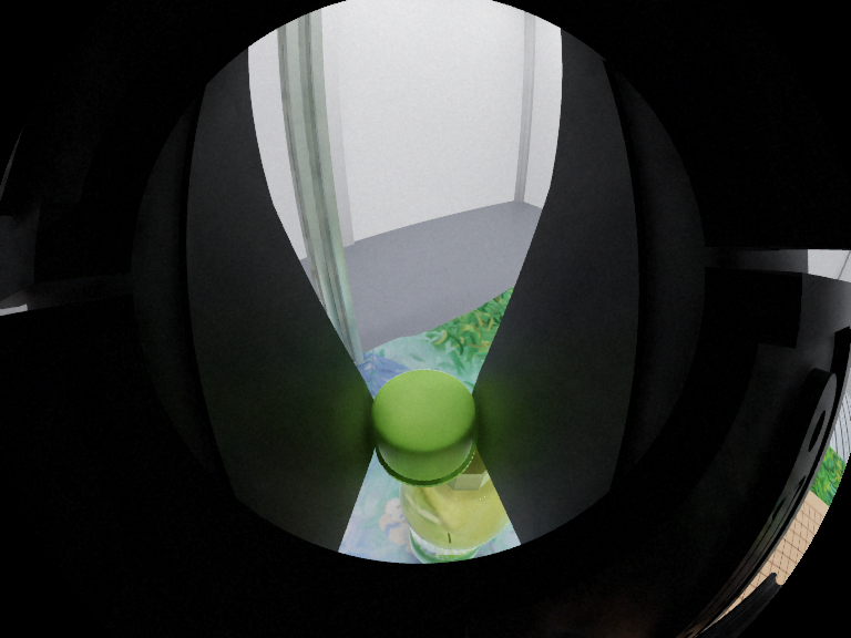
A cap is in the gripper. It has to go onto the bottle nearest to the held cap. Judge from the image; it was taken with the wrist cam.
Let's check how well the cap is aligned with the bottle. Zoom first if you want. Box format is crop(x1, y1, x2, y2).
crop(280, 340, 530, 590)
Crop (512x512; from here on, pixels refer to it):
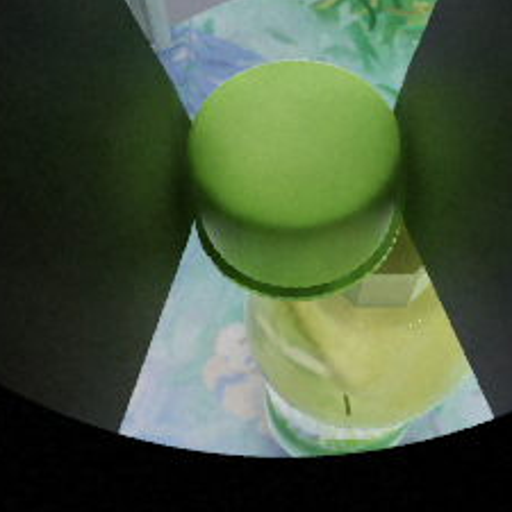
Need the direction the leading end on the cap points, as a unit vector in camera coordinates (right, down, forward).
[0.03, 0.79, 0.61]
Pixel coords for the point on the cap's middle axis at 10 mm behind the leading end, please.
(295, 173)
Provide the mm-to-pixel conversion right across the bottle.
5.1
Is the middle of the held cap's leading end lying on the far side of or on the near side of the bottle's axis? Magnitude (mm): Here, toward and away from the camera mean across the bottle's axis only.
10.3 mm to the near side
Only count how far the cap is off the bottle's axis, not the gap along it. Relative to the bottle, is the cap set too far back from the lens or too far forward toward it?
Too far forward toward the lens, 10.3 mm.
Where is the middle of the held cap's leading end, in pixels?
(297, 206)
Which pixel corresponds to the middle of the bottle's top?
(387, 223)
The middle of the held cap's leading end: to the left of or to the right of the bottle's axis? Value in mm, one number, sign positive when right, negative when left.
-16.0
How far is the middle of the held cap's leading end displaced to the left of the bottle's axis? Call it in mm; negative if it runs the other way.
16.0
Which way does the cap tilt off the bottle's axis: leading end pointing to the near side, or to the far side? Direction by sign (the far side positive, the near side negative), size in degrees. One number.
-1.2
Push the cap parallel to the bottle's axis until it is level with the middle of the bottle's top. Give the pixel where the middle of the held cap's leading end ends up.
(299, 262)
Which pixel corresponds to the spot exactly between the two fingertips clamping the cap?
(286, 153)
